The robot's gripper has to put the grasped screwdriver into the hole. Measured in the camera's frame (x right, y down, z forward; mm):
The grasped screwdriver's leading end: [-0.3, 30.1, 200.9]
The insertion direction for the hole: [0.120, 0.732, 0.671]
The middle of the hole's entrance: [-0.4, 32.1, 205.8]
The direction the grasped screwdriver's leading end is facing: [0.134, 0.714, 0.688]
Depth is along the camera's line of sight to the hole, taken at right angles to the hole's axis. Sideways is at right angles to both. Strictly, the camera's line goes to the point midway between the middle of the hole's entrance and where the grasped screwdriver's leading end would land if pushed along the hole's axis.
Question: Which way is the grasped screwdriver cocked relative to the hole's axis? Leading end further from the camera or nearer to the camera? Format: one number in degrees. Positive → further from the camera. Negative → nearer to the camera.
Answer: 1
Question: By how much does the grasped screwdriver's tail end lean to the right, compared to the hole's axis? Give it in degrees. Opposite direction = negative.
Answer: -1
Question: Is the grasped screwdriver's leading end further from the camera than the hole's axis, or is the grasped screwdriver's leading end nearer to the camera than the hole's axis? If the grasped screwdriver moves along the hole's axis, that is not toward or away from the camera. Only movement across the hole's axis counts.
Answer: nearer
